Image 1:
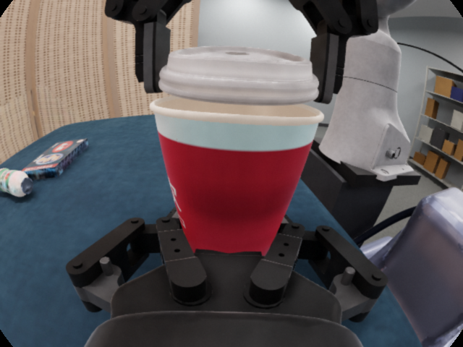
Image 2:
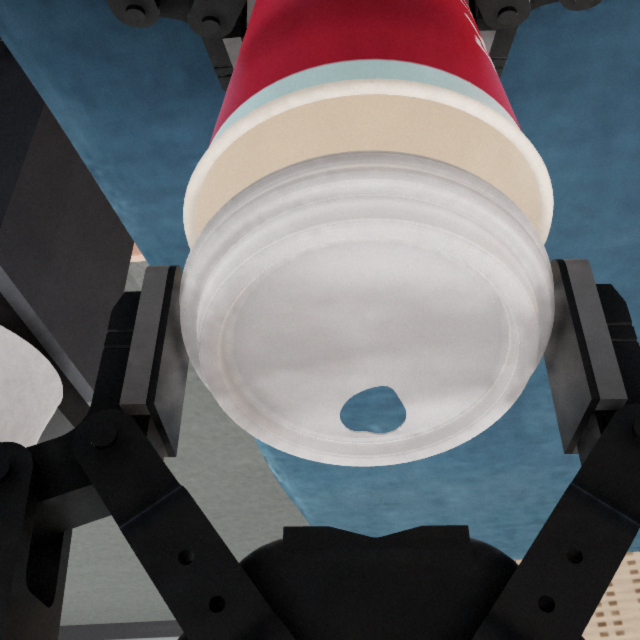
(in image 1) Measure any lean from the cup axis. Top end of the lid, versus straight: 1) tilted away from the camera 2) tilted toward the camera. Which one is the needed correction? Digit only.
1
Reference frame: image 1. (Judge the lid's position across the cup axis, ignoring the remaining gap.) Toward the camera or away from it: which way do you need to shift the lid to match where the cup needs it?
Toward
